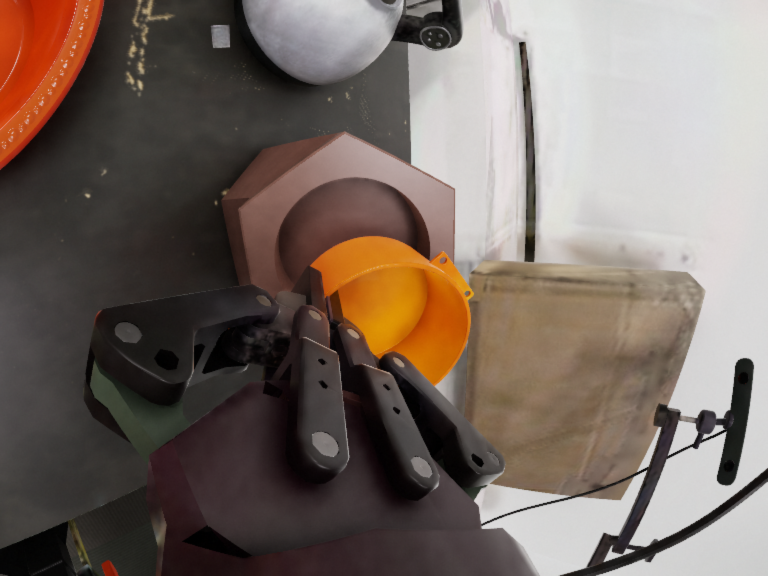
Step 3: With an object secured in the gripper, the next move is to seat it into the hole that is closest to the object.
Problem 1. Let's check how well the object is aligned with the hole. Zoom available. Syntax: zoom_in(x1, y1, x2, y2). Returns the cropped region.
zoom_in(180, 130, 520, 470)
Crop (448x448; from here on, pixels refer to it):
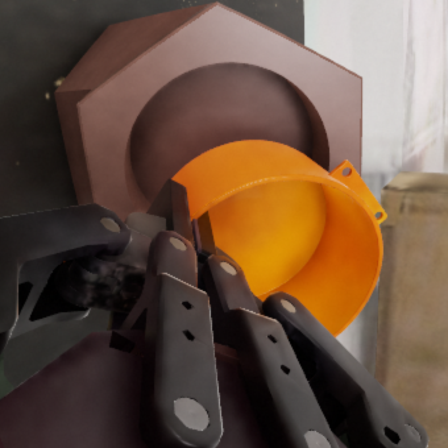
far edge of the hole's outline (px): (257, 254)
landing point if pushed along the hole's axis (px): (239, 219)
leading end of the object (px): (242, 226)

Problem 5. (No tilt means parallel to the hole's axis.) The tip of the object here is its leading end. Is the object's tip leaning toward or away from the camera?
It's leaning toward the camera.

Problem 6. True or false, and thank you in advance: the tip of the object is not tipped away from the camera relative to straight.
True
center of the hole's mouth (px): (229, 167)
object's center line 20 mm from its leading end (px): (256, 252)

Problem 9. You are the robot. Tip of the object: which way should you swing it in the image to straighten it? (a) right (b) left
a
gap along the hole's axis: 7.7 mm

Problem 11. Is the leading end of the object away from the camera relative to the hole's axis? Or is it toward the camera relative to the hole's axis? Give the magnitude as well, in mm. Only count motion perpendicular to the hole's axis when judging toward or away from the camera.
24.0 mm away

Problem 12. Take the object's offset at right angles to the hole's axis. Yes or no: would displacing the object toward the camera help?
Yes
